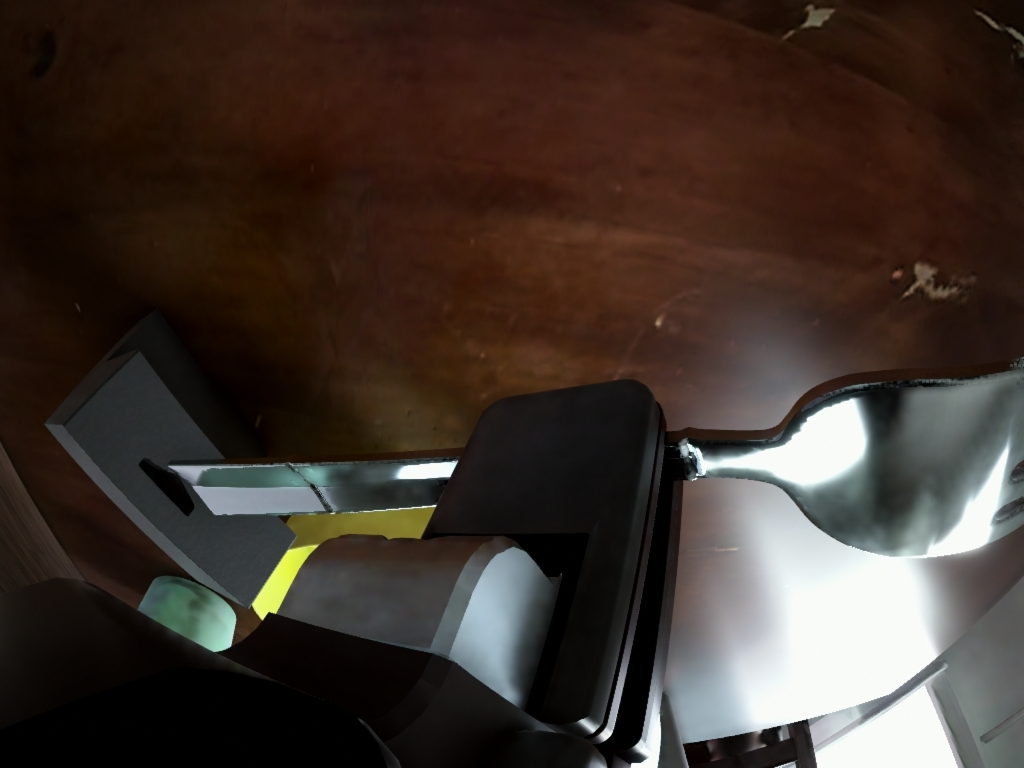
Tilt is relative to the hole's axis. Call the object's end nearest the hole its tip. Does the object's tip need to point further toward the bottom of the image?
No
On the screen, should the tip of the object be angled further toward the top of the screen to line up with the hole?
Yes
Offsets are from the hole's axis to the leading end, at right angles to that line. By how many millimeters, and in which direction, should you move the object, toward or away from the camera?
3.3 mm away from the camera
